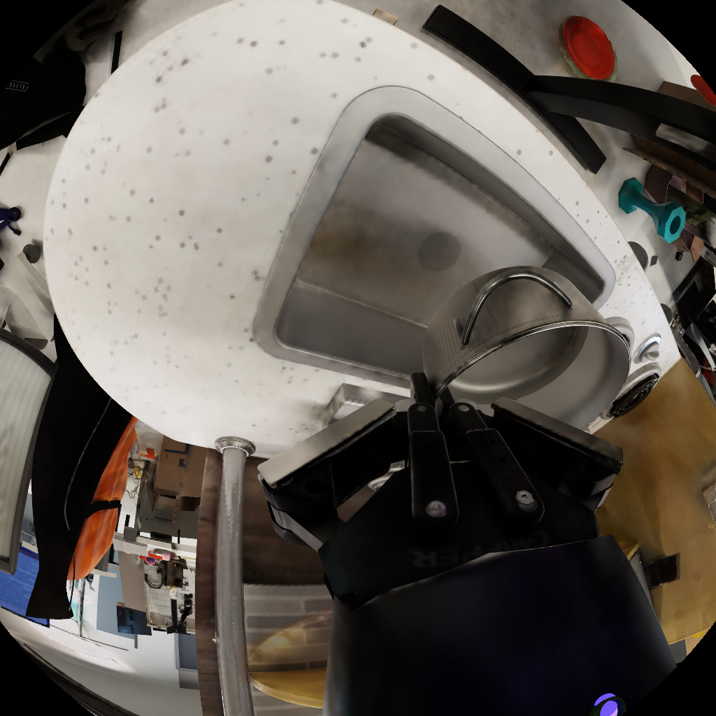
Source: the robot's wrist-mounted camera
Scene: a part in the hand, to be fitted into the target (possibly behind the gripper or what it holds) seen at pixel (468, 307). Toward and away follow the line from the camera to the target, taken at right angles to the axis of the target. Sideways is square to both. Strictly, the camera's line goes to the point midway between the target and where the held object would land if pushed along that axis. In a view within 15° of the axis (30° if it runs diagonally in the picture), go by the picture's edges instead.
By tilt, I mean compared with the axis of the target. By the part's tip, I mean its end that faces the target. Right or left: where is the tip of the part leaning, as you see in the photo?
right
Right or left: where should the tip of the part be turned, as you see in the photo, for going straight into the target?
left
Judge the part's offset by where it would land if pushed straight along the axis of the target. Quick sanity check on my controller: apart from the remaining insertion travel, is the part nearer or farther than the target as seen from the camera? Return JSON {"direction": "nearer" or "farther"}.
{"direction": "farther"}
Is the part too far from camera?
Yes
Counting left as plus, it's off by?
-12.0 mm
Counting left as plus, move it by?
12.0 mm
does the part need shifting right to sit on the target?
no
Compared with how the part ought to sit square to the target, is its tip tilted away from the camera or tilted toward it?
Away from the camera
